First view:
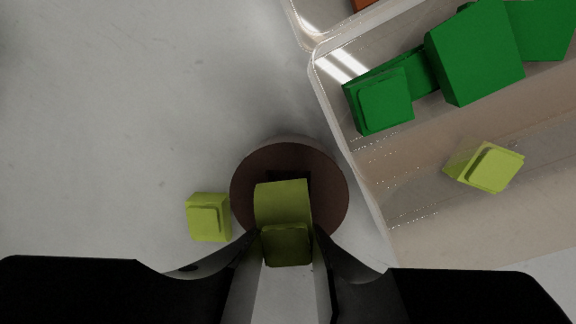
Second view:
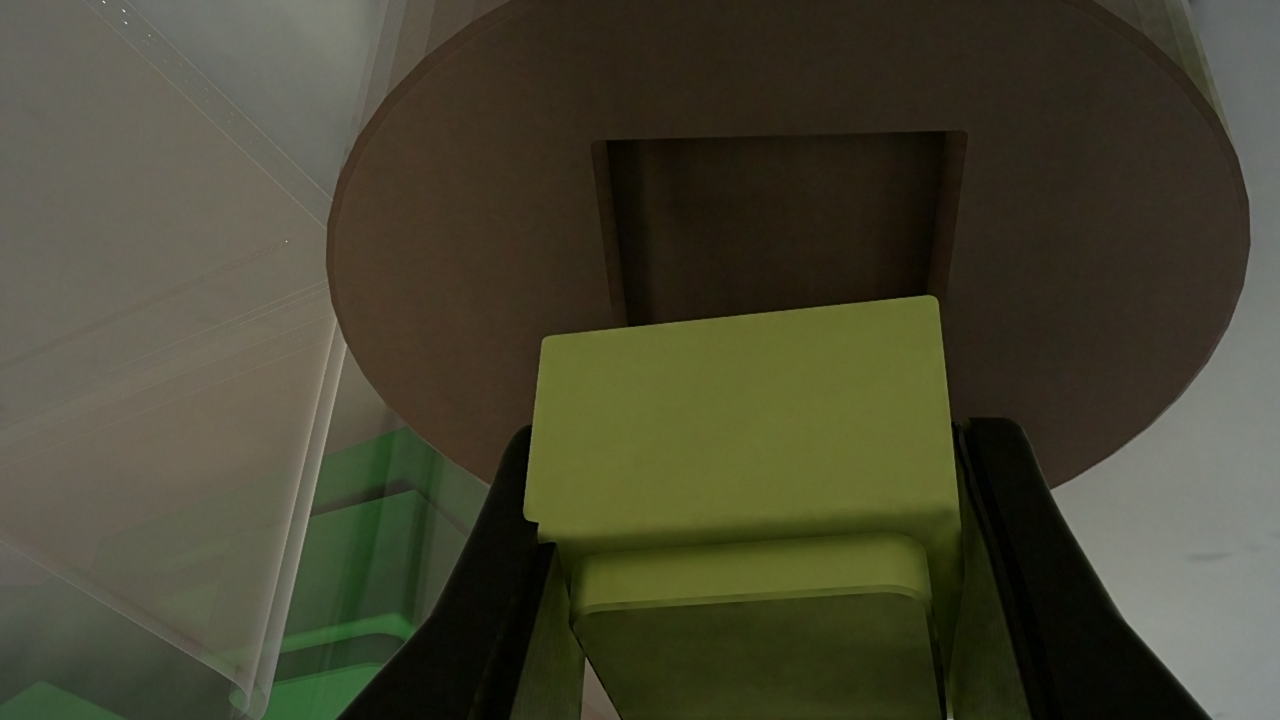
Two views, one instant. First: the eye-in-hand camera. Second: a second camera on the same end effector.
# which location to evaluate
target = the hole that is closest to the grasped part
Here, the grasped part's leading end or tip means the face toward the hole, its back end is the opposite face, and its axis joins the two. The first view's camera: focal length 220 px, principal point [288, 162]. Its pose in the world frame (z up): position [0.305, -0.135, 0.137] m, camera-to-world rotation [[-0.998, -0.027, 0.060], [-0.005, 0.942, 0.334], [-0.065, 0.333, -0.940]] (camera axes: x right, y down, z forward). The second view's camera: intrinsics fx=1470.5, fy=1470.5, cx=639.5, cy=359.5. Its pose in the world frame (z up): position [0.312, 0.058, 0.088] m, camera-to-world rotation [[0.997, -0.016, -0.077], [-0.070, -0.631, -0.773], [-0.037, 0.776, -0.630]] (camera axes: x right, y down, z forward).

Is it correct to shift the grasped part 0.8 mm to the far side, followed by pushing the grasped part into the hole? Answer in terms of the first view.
Not yet. Roll the grasped part 9 degrees clockwise, as seen from its back end. Then make that move, and guide it straight in.
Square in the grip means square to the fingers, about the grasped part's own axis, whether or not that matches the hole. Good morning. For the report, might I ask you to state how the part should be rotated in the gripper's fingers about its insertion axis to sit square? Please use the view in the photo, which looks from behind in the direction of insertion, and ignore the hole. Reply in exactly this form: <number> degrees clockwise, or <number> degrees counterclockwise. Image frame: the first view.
8 degrees clockwise
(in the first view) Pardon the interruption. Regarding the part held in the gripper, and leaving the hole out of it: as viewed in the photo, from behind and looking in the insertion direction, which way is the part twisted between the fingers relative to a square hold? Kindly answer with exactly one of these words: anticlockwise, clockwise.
anticlockwise
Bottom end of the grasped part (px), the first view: [286, 213]
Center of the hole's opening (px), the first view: [288, 200]
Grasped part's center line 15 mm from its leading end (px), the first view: [285, 227]
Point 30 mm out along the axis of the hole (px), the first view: [285, 225]
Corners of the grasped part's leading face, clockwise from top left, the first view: [256, 183], [306, 177], [314, 241], [269, 245]
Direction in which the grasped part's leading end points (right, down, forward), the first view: [0.05, -0.31, 0.95]
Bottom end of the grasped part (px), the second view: [778, 478]
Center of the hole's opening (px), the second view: [776, 319]
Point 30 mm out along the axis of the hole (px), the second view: [784, 581]
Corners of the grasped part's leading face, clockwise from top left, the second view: [540, 334], [937, 292], [968, 592], [663, 613]
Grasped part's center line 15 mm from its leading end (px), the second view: [780, 625]
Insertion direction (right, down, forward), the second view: [0.04, -0.78, 0.63]
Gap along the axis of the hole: 18.6 mm
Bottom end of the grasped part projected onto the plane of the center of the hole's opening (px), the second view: [774, 324]
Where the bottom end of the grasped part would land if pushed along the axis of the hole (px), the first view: [288, 199]
